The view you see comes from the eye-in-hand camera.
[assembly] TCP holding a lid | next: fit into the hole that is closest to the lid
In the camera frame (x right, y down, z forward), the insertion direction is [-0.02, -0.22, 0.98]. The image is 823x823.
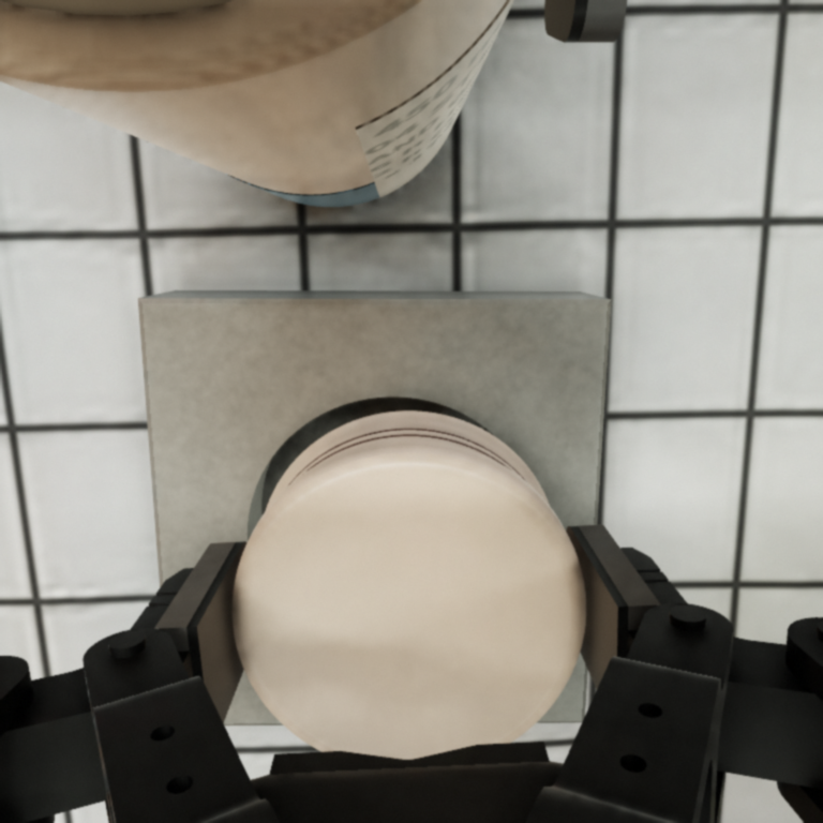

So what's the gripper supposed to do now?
Shift the lid 3 mm to the left. Then push it straight in.
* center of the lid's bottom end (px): (408, 553)
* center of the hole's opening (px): (393, 539)
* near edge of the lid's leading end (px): (406, 409)
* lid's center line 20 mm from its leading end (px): (409, 597)
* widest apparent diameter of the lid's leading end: 296 px
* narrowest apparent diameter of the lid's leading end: 273 px
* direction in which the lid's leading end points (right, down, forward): [-0.01, -0.23, 0.97]
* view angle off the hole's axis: 22°
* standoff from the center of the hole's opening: 7 mm
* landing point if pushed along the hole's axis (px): (407, 540)
